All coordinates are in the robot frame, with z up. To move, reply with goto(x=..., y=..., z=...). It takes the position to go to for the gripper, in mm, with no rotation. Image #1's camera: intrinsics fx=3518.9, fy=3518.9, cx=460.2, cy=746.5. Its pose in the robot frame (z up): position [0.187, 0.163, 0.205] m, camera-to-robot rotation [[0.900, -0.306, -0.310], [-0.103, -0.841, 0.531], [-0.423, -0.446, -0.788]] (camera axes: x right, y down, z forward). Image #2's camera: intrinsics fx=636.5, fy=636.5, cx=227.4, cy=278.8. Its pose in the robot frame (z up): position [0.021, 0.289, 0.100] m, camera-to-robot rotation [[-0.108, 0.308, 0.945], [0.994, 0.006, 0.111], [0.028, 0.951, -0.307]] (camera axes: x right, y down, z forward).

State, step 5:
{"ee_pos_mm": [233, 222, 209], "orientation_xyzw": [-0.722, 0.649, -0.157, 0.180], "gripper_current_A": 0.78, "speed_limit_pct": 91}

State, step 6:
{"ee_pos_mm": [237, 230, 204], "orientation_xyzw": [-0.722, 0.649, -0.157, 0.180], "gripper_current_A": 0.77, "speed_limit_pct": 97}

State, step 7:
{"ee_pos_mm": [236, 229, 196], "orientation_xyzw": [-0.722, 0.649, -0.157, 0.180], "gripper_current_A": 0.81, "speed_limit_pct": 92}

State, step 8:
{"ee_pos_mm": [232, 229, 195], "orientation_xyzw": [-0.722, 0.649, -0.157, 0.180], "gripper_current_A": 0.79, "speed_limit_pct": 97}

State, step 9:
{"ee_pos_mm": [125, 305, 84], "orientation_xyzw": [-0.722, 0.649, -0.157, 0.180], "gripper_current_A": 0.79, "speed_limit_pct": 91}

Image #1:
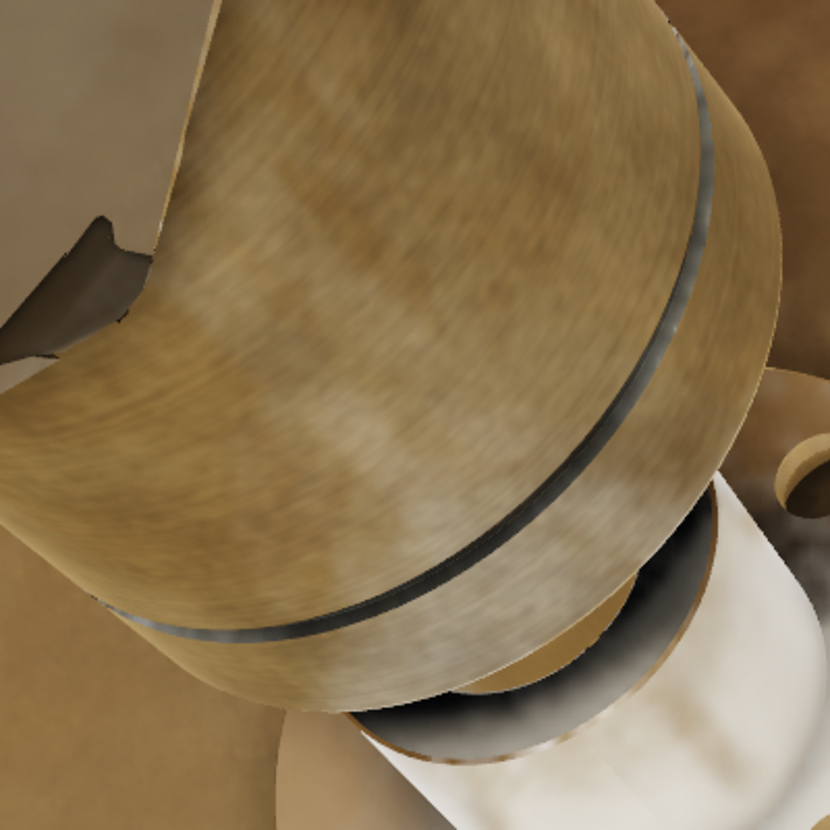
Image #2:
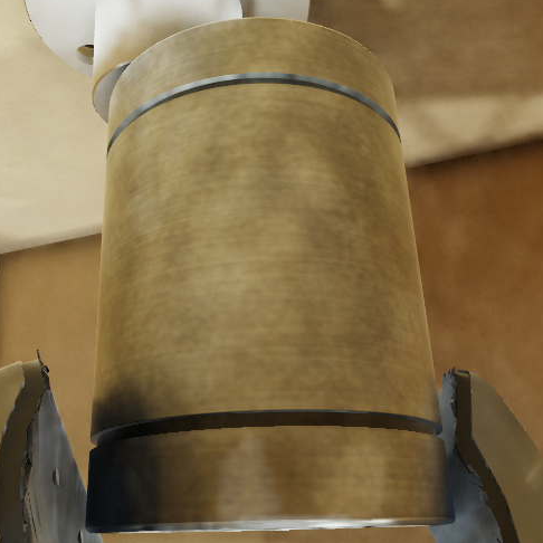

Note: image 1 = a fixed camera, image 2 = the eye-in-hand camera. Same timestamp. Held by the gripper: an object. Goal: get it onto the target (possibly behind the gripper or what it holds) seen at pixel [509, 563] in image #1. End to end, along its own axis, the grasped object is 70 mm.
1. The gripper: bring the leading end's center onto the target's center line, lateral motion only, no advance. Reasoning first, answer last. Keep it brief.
Now at [125, 305, 84]
Move by [2, -15, 0]
x: 125 + 2 = 127
y: 305 - 15 = 290
z: 84 + 0 = 84
Answer: goto(x=127, y=290, z=84)

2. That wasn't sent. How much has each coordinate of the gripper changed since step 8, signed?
[-107, 76, -111]

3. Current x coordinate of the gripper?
125
